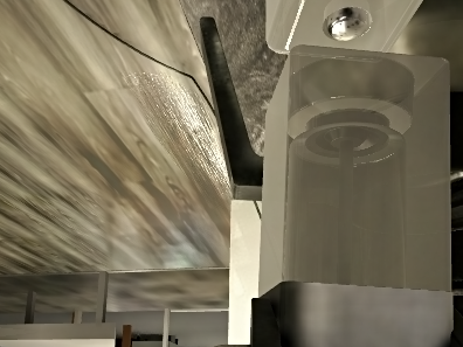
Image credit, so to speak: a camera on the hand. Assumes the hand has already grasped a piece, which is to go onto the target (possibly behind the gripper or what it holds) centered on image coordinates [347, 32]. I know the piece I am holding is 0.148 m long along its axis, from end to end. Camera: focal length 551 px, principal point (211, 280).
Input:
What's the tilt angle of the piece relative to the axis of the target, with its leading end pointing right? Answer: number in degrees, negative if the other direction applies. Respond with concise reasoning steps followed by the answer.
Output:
Leading end at (347, 89)
50 mm back along its center line: (344, 239)
If it were straight, that would be at (353, 234)
The difference has a component of 8.7 px left
At about 3.35 px/mm, that's 8.7 / 3.35 = 2.6 mm
Its rear end leans asin(2.6 / 50) = 3° that way, so its leading end points right
Answer: 3
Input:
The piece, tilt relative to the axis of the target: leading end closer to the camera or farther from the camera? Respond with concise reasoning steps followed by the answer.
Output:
Leading end at (347, 89)
50 mm back along its center line: (344, 239)
If it were straight, that would be at (353, 234)
The difference has a component of 4.6 px farther from the camera
At about 1.03 px/mm, that's 4.6 / 1.03 = 4.5 mm
Its rear end leans asin(4.5 / 50) = 5° that way, so its leading end points closer to the camera
Answer: closer
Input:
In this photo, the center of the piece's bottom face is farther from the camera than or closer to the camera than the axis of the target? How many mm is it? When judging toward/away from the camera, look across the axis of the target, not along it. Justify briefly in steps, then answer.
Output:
Leading end at (347, 89), target at (347, 32)
Gap along the axis ≈ 22.2 mm
Pushed straight on, it lands at (345, 31)
Its miss has a component of 1.4 px closer to the camera
Scale that way ≈ 1.98 px/mm
Offset = 1.4 / 1.98 = 0.7 mm
Answer: closer, 0.7 mm
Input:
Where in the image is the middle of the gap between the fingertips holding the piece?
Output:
(348, 327)
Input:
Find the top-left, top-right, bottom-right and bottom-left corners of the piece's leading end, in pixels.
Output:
(292, 41), (453, 56), (389, 125), (264, 115)
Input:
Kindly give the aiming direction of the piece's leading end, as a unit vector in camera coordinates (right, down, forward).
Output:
[0.05, -0.99, 0.15]
